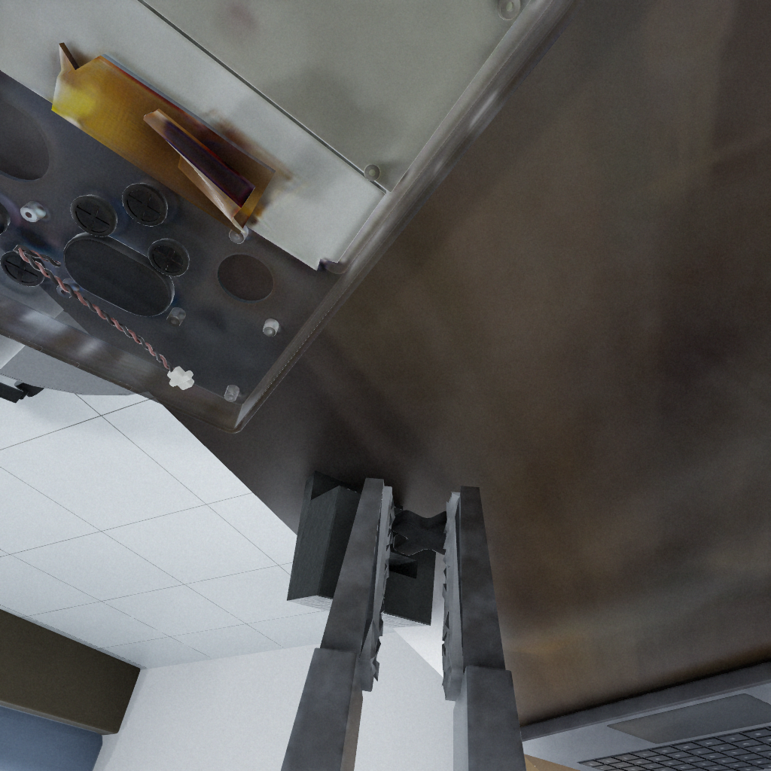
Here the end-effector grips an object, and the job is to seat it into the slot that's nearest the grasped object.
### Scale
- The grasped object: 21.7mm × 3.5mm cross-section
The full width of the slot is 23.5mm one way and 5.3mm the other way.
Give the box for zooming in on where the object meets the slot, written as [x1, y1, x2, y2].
[280, 480, 470, 670]
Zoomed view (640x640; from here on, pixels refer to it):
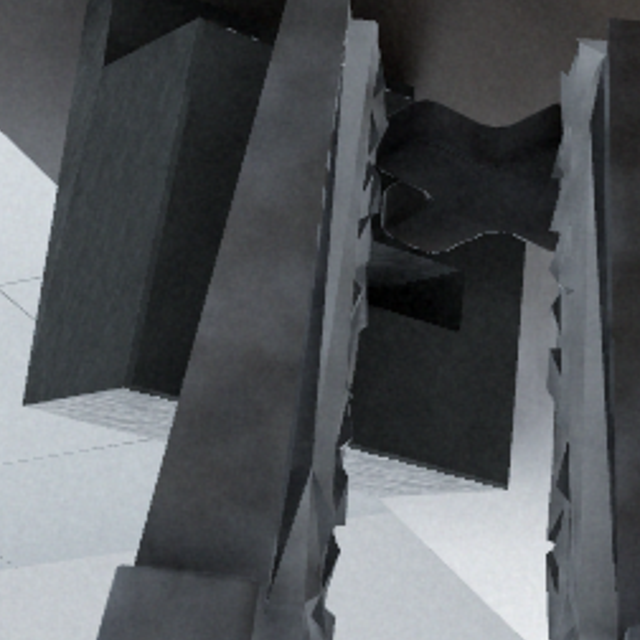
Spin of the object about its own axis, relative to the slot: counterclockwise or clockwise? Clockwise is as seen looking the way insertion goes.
clockwise
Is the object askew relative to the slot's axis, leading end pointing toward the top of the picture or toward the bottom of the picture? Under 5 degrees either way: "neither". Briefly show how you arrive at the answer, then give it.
Leading end at [404, 224]
10 mm back along its center line: [489, 184]
If it were straight, that would be at [479, 204]
The difference has a component of 17.2 px toward the top of the picture
At about 13.47 px/mm, that's 17.2 / 13.47 = 1.3 mm
Its rear end leans asin(1.3 / 10) = 7° that way, so its leading end points toward the bottom of the picture
Answer: down
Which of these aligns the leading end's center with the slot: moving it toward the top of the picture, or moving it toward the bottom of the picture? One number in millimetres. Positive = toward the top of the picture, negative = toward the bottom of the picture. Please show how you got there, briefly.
Leading end at [404, 224], slot at [356, 267]
Gap along the axis ≈ 9.3 mm
Pushed straight in, it lands at [342, 241]
Its miss has a component of 28.8 px toward the top of the picture
Scale that way ≈ 12.25 px/mm
Offset = 28.8 / 12.25 = 2.4 mm
Answer: -2.4
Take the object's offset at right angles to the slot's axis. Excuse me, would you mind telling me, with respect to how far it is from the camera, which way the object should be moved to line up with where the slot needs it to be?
Farther from the camera
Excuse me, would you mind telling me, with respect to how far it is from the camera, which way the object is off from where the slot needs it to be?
Too near the camera
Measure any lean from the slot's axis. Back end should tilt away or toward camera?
toward
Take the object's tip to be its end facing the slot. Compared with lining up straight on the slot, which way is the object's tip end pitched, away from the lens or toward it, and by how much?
Toward the lens, 10°
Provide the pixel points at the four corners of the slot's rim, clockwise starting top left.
[247, 198], [465, 271], [459, 332], [236, 262]
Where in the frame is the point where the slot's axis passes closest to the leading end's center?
[419, 251]
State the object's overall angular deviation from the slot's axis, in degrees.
13 degrees
